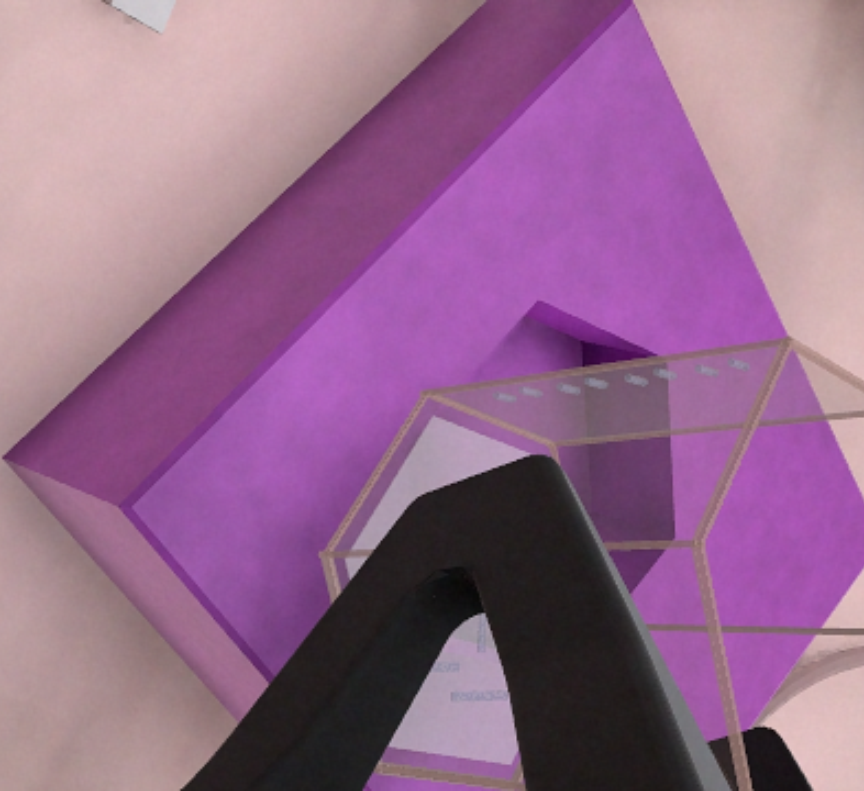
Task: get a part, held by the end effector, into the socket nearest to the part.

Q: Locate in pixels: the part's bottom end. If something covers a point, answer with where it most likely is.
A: (465,594)

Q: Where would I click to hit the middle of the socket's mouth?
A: (552,495)

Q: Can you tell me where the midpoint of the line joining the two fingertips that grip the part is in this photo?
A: (608,625)

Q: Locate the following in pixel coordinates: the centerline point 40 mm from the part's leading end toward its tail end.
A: (804,595)

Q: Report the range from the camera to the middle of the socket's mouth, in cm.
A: 19.4 cm

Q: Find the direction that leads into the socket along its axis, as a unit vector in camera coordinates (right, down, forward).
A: [-0.72, -0.17, 0.67]

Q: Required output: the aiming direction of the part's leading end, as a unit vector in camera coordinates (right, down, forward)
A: [-0.83, 0.06, 0.55]

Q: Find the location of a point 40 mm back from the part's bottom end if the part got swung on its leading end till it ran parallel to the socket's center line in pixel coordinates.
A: (758,707)

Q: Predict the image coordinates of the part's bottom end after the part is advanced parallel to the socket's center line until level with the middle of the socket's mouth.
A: (422,578)

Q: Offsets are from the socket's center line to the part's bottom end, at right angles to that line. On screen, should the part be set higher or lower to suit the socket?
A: higher

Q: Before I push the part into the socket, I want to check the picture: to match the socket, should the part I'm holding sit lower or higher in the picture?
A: higher

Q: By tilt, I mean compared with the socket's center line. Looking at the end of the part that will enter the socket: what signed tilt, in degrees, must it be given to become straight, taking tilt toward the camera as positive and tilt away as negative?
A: -5°

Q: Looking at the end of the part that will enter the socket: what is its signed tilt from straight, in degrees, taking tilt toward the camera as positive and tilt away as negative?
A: 5°

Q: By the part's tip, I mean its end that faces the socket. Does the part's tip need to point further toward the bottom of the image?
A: No

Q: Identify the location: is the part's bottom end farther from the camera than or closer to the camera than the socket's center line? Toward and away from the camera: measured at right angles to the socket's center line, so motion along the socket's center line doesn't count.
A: Closer

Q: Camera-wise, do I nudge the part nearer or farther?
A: farther
